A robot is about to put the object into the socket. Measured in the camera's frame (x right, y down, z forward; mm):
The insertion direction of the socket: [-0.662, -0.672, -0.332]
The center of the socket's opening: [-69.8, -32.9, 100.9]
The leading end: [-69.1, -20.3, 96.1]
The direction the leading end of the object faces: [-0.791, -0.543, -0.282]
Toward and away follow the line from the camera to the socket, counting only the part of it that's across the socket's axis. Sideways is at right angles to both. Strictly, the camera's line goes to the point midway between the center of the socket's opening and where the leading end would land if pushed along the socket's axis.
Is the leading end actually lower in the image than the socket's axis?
Yes

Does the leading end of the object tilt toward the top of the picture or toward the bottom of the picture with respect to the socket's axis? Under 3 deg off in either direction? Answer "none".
Down

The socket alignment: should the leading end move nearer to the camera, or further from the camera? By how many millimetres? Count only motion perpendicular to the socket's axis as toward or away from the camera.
Further, 5.3 mm

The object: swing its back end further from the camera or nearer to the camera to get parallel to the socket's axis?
Further
